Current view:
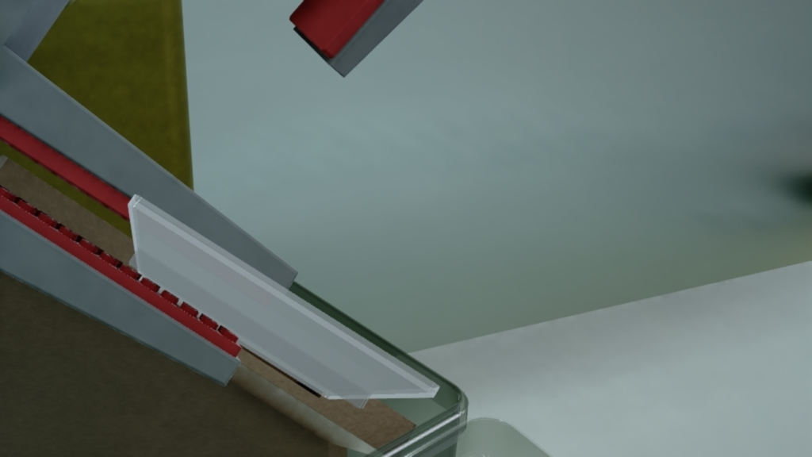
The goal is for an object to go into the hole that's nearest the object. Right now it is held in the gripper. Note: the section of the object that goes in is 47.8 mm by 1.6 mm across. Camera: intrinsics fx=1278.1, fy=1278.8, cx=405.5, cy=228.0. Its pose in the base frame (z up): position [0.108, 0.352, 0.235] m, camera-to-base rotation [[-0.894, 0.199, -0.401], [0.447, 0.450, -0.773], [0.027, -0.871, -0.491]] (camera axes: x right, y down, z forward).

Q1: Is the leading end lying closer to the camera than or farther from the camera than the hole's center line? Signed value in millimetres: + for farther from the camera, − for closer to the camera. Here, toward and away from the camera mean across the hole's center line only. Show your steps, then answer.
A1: Leading end at [236, 337], hole at [235, 336]
Gap along the axis ≈ 8.8 mm
Pushed straight in, it lands at [225, 336]
Its miss has a component of 9.9 px closer to the camera
Scale that way ≈ 4.36 px/mm
Offset = 9.9 / 4.36 = 2.3 mm
Final answer: -2.3
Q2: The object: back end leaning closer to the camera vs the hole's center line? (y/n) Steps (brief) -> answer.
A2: Leading end at [236, 337]
50 mm back along its center line: [253, 323]
If it were straight, that would be at [313, 345]
The difference has a component of 59.8 px closer to the camera
At about 5.34 px/mm, that's 59.8 / 5.34 = 11.2 mm
Its back end leans asin(11.2 / 50) = 13° that way, so its leading end points farther from the camera
Final answer: yes
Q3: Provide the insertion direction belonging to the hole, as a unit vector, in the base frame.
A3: [0.00, -0.86, -0.51]
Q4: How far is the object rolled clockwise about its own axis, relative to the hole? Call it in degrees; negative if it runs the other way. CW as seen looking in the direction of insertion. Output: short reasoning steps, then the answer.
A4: Across its leading end, its midline runs from [141, 278] to [329, 396]
Matched to the hole, that would run from [140, 279] to [330, 395]
So it's rolled about 1° clockwise
Final answer: +1
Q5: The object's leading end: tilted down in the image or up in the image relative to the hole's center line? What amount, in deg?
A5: down, 3°
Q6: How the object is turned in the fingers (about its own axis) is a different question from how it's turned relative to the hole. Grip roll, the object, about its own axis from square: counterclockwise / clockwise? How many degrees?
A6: 0°
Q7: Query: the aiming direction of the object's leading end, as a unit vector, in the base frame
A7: [-0.19, -0.78, -0.60]
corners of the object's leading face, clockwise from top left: [143, 275], [331, 392], [327, 399], [139, 281]
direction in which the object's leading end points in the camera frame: [-0.19, 0.13, 0.97]
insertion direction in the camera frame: [-0.40, 0.05, 0.92]
